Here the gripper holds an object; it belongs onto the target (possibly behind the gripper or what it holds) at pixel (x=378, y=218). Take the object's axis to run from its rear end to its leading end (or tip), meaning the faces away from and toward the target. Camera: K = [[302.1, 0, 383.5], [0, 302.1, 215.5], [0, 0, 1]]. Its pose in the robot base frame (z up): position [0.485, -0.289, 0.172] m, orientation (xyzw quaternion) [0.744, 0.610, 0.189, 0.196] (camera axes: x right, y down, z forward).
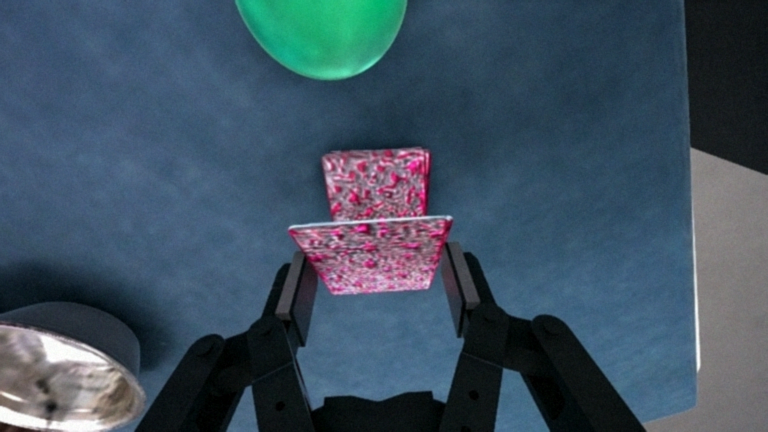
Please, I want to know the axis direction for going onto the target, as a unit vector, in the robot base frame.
[0.00, 0.00, -1.00]
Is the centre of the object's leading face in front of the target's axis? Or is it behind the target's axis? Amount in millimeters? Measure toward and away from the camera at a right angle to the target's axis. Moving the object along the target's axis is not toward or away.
In front, 1 mm
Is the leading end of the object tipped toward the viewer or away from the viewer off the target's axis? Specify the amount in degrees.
Toward, 28°
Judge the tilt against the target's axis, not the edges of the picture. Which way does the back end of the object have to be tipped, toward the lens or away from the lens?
Toward the lens
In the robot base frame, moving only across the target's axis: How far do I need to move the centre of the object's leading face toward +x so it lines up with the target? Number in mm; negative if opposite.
1
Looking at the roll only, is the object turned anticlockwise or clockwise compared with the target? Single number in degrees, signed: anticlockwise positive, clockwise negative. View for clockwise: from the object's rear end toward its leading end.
-1
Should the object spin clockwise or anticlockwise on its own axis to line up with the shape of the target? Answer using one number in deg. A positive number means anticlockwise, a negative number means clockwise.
1
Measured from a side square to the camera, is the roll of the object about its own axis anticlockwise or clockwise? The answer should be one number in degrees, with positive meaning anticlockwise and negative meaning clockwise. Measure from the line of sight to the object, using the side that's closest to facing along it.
1
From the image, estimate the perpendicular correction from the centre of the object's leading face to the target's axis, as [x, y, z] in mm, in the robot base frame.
[0.9, -0.2, 0.0]
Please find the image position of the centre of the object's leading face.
(381, 261)
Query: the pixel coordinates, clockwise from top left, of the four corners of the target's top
(319, 154), (426, 146), (424, 268), (341, 275)
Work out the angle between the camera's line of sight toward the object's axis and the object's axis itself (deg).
68°
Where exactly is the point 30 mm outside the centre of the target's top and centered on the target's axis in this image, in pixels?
(380, 247)
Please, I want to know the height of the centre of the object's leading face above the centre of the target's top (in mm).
43 mm
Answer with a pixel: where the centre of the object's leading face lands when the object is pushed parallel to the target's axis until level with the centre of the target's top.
(378, 217)
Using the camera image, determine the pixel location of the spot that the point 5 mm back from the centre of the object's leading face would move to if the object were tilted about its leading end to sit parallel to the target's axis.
(381, 267)
